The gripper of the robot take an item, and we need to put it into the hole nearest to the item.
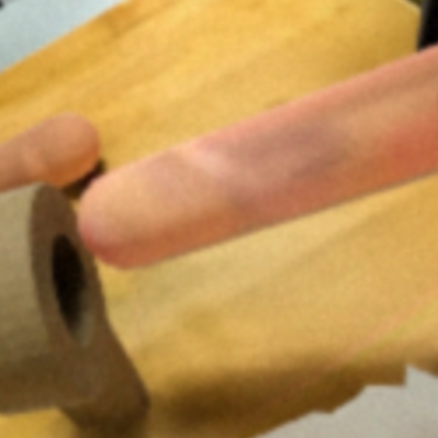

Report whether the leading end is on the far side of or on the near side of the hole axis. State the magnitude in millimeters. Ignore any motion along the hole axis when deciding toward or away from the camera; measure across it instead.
7 mm to the far side
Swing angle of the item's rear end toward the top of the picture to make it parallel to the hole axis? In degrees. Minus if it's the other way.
-5.0
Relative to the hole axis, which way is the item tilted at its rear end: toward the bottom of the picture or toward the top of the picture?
Up
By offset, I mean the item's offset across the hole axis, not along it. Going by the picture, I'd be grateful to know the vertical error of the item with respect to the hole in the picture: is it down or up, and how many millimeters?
Up, 9 mm
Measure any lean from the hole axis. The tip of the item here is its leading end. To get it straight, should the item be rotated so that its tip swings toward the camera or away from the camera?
Toward the camera
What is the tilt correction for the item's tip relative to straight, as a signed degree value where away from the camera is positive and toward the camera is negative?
-6.0°
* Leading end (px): [82, 235]
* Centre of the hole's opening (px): [73, 289]
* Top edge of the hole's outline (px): [59, 232]
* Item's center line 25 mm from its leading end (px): [210, 189]
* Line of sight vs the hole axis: 72.8°
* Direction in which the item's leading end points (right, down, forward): [-0.85, 0.31, 0.42]
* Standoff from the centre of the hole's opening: 2 mm
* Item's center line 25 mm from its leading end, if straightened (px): [217, 201]
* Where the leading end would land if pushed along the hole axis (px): [73, 237]
